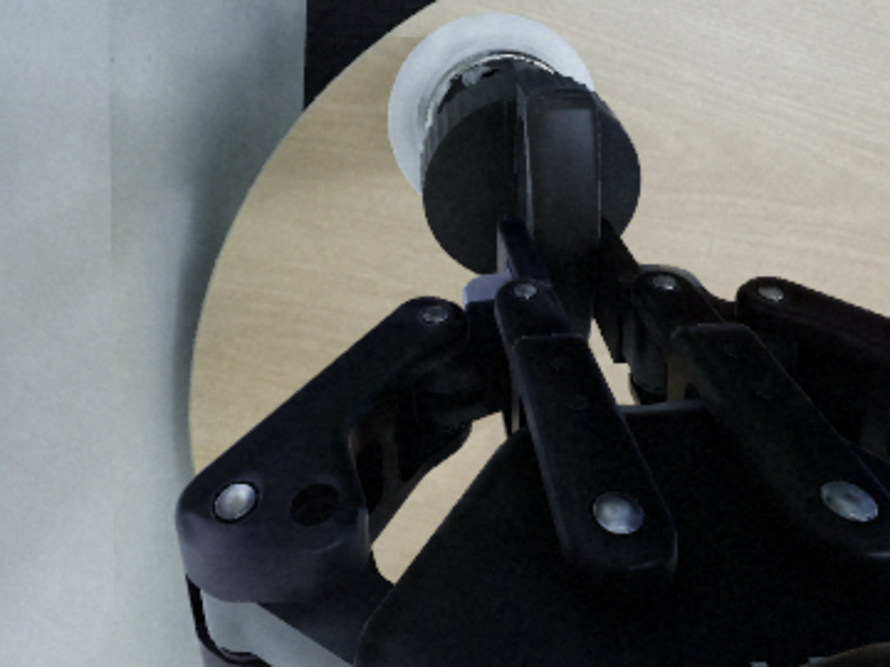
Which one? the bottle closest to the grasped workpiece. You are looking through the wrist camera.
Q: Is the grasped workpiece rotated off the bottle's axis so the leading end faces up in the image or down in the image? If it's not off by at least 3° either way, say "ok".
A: Up

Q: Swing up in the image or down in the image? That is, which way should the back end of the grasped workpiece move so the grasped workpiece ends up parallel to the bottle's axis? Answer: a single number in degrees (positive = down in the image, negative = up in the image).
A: -17

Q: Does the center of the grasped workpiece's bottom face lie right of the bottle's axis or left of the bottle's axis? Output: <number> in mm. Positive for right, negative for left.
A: 3

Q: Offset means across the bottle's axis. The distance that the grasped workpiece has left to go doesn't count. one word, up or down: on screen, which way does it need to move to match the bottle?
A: up

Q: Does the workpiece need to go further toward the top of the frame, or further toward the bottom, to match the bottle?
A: Further toward the top

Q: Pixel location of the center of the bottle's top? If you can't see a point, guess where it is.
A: (506,132)

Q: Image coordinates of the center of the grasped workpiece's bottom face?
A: (521,163)

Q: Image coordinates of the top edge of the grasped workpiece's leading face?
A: (528,66)

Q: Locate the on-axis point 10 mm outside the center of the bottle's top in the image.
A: (509,136)

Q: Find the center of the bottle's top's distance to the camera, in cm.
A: 23.4 cm

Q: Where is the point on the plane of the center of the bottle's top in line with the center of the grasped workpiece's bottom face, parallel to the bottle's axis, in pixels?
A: (512,153)

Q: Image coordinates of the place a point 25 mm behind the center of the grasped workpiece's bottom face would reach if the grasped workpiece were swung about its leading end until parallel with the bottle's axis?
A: (535,179)
